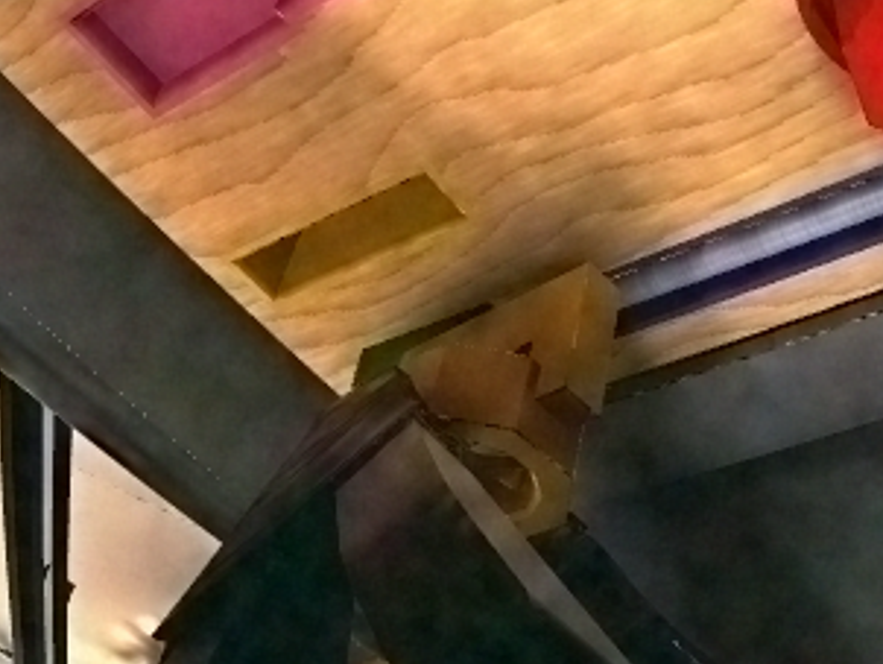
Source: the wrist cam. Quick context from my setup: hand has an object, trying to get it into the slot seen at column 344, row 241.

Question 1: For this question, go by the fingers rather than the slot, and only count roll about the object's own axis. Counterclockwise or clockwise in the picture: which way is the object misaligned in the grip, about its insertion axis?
counterclockwise
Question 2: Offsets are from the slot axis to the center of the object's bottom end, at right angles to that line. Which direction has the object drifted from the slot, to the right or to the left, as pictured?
It has drifted to the right.
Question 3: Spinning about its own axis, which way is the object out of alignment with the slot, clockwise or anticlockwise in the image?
It's out anticlockwise.
